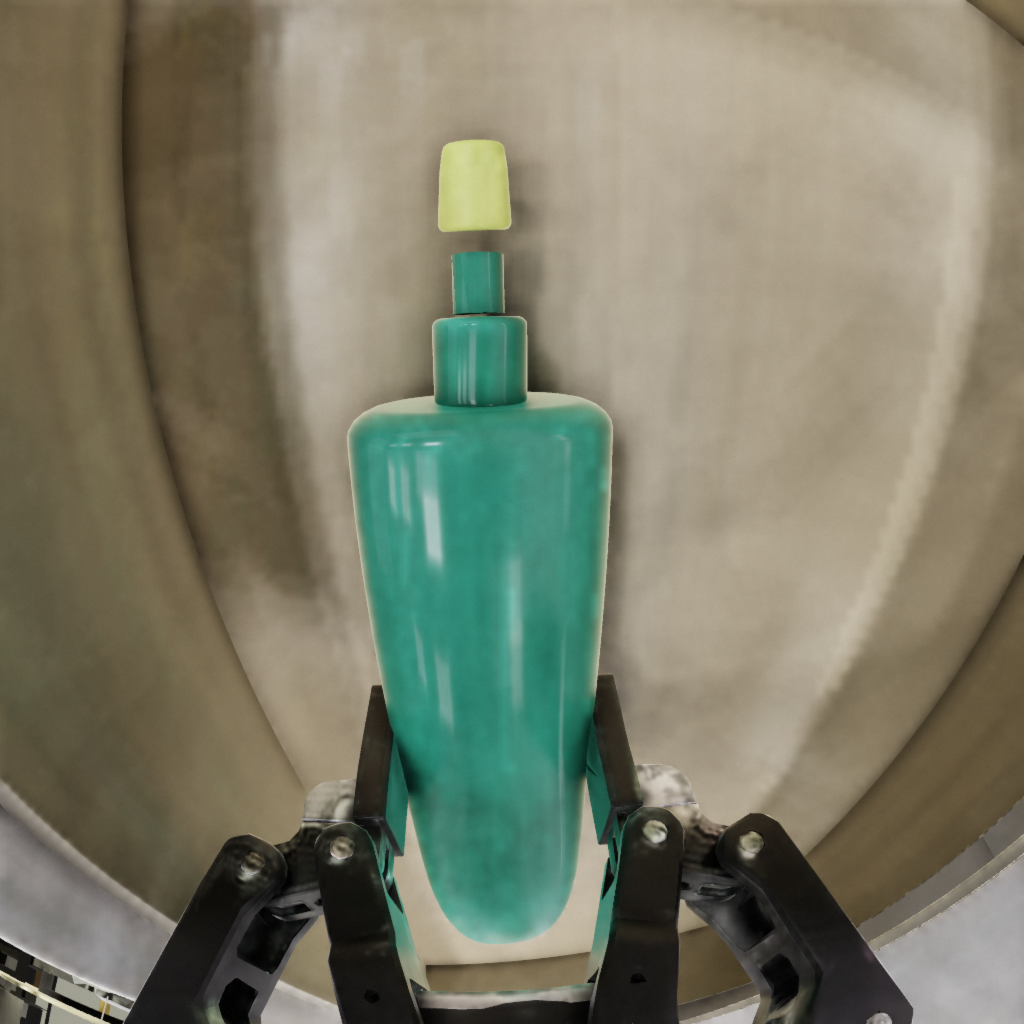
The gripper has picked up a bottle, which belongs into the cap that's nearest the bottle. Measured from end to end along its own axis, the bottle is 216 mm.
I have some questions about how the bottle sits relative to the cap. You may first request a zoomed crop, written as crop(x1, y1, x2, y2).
crop(380, 190, 580, 390)
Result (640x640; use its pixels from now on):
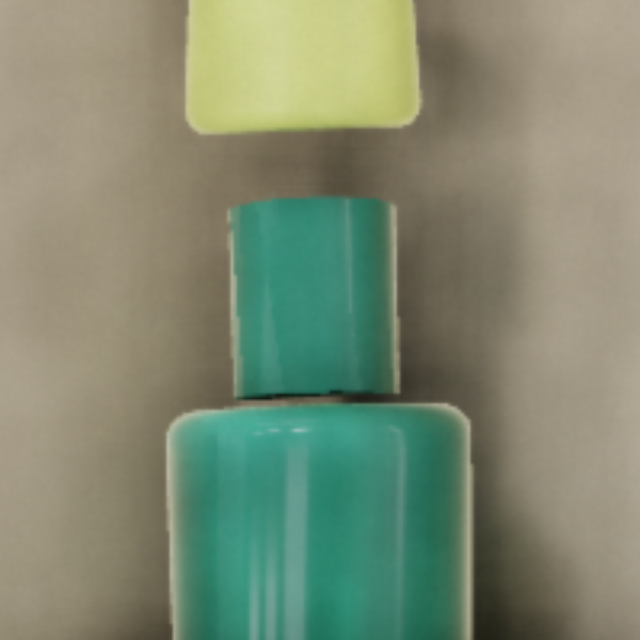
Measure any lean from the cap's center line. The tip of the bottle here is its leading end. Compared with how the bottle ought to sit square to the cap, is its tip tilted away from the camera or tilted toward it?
Away from the camera
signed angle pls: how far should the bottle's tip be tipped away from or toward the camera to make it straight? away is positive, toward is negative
-11°
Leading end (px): [311, 207]
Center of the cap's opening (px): [304, 128]
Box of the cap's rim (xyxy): [208, 126, 398, 132]
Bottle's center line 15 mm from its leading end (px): [318, 485]
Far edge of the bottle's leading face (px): [311, 217]
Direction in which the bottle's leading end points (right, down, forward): [-0.02, -0.94, -0.35]
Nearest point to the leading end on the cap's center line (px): [306, 209]
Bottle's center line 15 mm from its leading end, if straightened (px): [319, 479]
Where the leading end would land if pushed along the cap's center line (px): [309, 128]
